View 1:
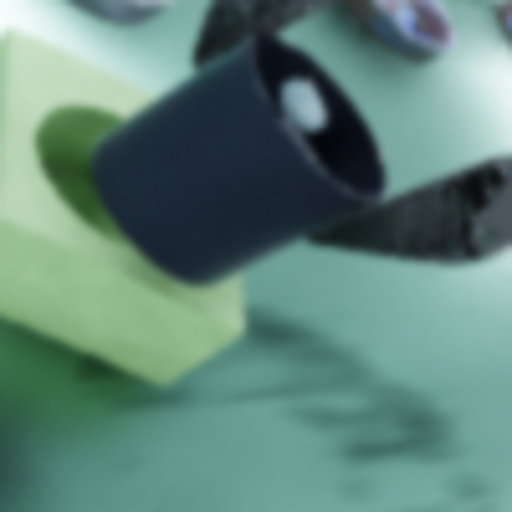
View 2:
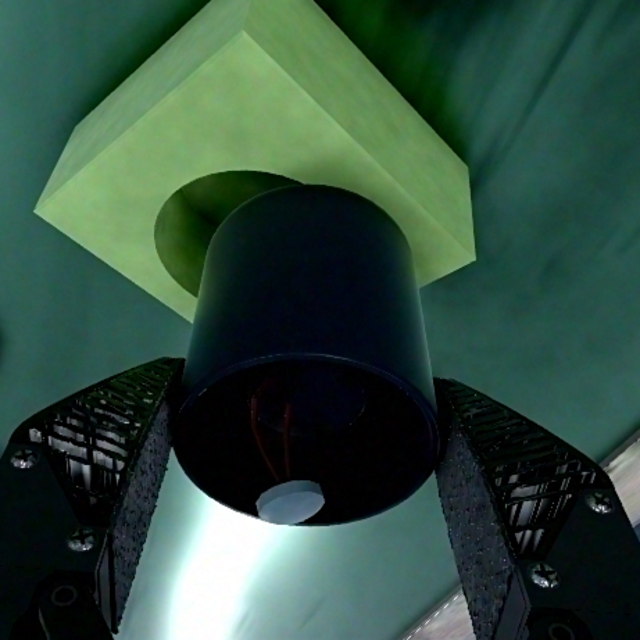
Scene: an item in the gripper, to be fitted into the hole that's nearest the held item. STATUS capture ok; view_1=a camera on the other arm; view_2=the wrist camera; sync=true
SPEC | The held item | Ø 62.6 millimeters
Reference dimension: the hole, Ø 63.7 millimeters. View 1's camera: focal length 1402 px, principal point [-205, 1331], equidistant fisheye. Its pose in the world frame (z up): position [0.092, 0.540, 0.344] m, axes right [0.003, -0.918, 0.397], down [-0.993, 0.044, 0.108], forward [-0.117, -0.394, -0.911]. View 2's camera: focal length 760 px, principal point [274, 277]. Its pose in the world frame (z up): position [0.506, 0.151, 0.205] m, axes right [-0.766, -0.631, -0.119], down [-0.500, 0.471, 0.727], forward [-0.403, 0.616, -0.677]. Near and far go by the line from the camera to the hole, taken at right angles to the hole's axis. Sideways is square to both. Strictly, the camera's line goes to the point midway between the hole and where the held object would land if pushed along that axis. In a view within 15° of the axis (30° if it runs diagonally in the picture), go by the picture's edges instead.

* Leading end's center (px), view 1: [159, 210]
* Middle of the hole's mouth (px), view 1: [120, 177]
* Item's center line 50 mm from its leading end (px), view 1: [275, 142]
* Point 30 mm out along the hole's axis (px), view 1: [175, 132]
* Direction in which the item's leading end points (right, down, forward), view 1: [-0.54, -0.06, 0.84]
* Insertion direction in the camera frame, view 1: [-0.40, -0.11, 0.91]
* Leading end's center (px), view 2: [309, 269]
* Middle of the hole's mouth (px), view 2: [255, 251]
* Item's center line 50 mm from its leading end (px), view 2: [306, 390]
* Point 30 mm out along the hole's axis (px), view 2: [241, 325]
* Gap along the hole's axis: 0.50 cm
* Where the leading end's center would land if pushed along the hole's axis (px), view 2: [310, 257]
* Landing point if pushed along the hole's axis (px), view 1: [150, 217]
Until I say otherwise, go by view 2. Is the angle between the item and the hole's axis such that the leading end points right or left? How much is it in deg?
Left, 3°
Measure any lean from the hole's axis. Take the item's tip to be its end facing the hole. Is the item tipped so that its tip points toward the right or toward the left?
Its tip points toward the left.
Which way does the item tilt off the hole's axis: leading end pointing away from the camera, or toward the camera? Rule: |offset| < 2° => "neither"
Away
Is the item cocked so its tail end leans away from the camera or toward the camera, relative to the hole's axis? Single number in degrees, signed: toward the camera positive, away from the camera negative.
9
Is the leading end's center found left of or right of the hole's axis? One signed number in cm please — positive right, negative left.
1.70
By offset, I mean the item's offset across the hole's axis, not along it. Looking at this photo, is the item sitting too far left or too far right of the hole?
It's sitting too far right.
